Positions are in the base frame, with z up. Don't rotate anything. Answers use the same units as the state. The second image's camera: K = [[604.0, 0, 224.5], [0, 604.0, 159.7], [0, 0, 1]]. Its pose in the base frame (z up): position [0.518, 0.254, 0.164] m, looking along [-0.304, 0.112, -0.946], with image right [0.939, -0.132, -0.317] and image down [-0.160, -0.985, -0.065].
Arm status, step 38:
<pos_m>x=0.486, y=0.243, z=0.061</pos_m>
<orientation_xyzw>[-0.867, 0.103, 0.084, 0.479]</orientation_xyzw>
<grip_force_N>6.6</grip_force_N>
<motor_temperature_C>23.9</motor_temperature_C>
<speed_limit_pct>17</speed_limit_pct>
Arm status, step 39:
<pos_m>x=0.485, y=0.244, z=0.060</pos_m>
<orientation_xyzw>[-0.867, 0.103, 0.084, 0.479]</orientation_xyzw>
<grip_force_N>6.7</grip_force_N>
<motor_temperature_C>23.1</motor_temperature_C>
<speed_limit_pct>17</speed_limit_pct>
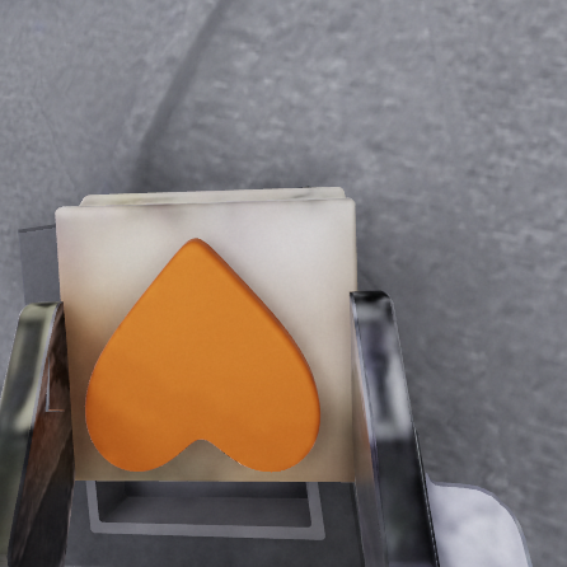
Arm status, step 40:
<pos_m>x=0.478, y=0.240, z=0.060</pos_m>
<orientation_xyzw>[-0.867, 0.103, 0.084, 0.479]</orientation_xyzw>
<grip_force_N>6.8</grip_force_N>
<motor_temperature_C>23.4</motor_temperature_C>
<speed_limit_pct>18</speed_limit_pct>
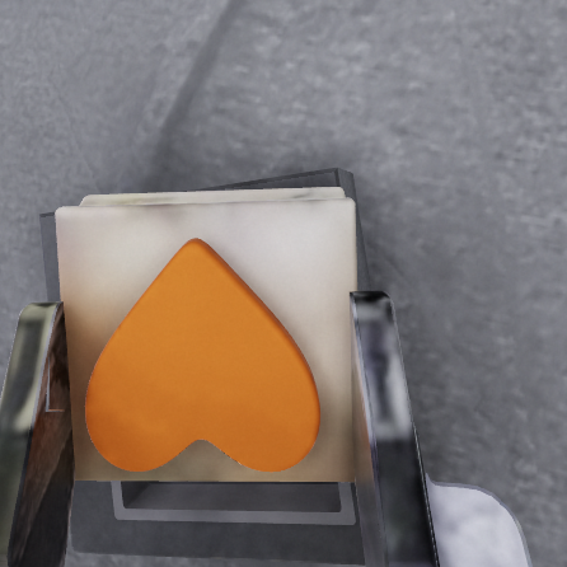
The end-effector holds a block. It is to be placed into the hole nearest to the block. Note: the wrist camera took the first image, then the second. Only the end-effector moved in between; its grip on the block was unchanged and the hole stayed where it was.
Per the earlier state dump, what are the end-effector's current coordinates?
x=0.478, y=0.240, z=0.060
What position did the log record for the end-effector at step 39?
x=0.485, y=0.244, z=0.060
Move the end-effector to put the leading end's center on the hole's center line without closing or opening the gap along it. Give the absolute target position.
x=0.467, y=0.218, z=0.060
